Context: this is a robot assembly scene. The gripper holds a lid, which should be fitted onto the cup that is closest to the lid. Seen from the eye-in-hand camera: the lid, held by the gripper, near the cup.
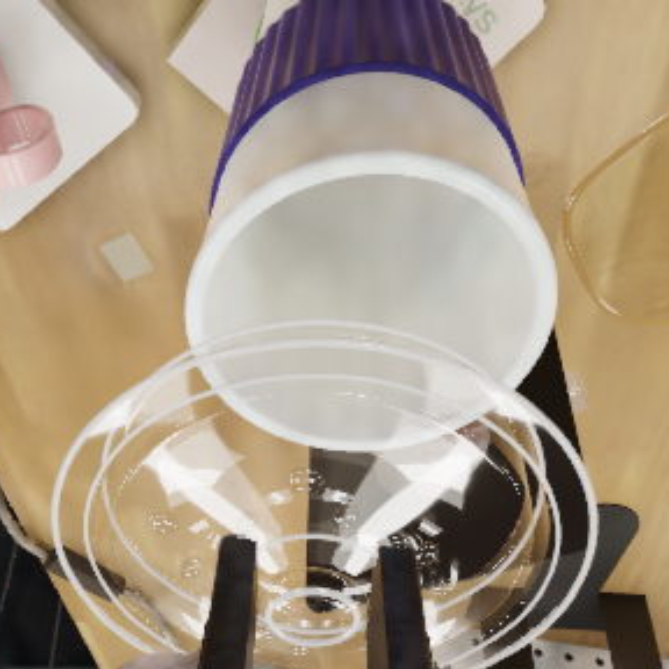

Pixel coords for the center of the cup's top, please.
(365, 330)
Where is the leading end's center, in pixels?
(316, 503)
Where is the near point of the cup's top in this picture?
(369, 154)
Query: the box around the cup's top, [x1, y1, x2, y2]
[185, 156, 557, 453]
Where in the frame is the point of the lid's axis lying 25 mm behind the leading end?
(312, 608)
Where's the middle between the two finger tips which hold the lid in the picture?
(313, 579)
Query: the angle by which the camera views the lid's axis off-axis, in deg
46.0°
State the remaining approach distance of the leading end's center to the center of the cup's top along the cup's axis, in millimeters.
65.7 mm
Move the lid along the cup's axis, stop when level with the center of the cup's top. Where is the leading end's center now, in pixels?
(321, 284)
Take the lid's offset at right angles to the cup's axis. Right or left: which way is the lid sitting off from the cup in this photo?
left
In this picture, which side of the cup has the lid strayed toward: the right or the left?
It has strayed toward the left.
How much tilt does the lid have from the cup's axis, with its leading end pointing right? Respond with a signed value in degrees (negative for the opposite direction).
0.3
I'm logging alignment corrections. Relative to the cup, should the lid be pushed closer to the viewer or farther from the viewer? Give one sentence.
It should be pushed farther from the viewer.
